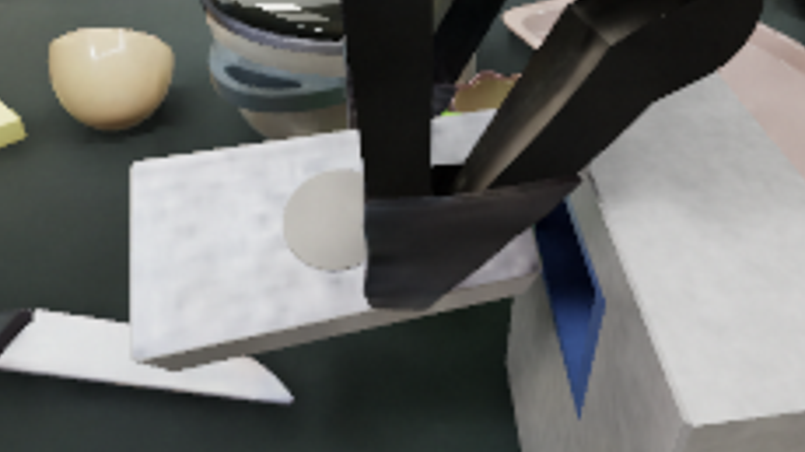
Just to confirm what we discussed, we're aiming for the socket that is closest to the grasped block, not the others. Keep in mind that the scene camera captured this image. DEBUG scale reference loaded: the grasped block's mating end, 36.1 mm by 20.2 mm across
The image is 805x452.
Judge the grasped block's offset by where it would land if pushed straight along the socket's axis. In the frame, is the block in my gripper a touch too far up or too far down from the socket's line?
up
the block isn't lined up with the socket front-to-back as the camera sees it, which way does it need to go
forward, toward the camera
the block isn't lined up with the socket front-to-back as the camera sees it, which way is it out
back, away from the camera
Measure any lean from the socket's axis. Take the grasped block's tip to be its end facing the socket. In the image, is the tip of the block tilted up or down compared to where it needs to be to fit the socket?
up
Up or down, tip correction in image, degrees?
Down 7°
